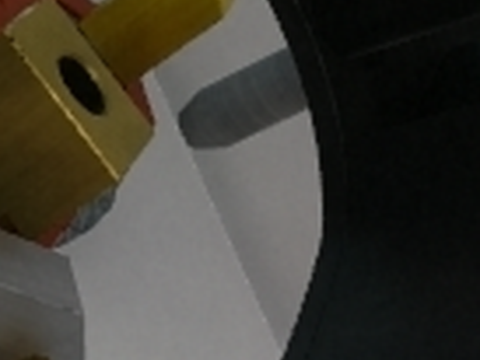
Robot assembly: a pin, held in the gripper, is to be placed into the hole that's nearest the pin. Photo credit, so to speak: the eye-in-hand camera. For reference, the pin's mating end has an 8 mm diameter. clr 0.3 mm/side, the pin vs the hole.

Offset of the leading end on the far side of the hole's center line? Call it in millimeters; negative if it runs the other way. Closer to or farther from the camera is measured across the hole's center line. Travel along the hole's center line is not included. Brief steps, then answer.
Leading end at (187, 131), hole at (83, 84)
Gap along the axis ≈ 10.3 mm
Pushed straight in, it lands at (124, 175)
Its miss has a component of 19.1 px nearer to the camera
Scale that way ≈ 3.22 px/mm
Offset = 19.1 / 3.22 = 5.9 mm
Final answer: -5.9
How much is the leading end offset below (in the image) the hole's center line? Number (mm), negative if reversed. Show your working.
Leading end at (187, 131), hole at (83, 84)
Gap along the axis ≈ 10.3 mm
Pushed straight in, it lands at (124, 175)
Its miss has a component of 98.1 px toward the bottom of the picture
Scale that way ≈ 7.82 px/mm
Offset = 98.1 / 7.82 = 12.5 mm
Final answer: 12.5
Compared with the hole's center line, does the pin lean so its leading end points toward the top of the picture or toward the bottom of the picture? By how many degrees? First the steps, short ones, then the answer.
Leading end at (187, 131)
10 mm back along its center line: (255, 98)
If it were straight, that would be at (249, 87)
The difference has a component of 12.2 px toward the bottom of the picture
At about 8.12 px/mm, that's 12.2 / 8.12 = 1.5 mm
Its back end leans asin(1.5 / 10) = 9° that way, so its leading end points toward the top of the picture
Final answer: 9° up
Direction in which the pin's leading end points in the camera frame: [-0.86, 0.45, 0.23]
